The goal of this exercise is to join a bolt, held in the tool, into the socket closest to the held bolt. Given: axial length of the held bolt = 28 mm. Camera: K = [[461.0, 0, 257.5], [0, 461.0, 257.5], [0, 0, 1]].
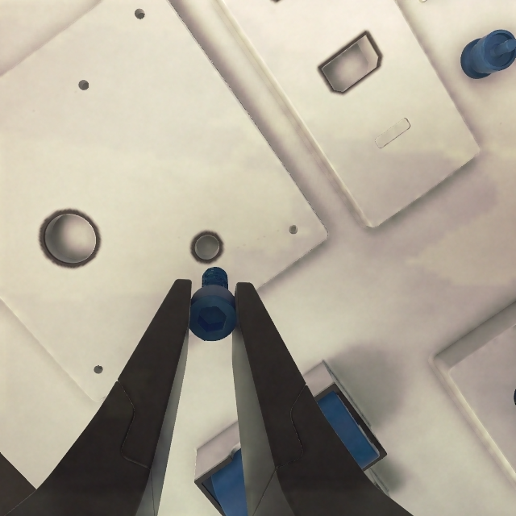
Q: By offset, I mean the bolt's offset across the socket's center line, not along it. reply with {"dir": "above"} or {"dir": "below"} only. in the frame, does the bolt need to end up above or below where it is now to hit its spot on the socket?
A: {"dir": "above"}
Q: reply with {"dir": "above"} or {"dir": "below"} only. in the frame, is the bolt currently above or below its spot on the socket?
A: {"dir": "below"}
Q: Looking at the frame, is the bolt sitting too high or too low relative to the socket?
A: Too low
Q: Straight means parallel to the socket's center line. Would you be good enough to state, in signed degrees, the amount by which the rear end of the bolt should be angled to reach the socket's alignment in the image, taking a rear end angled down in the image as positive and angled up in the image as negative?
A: -8°
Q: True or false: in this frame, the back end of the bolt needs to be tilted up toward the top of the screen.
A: True
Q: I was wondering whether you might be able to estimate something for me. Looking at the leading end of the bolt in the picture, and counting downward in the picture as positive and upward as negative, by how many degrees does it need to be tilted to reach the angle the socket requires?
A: +8°
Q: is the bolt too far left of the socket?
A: no
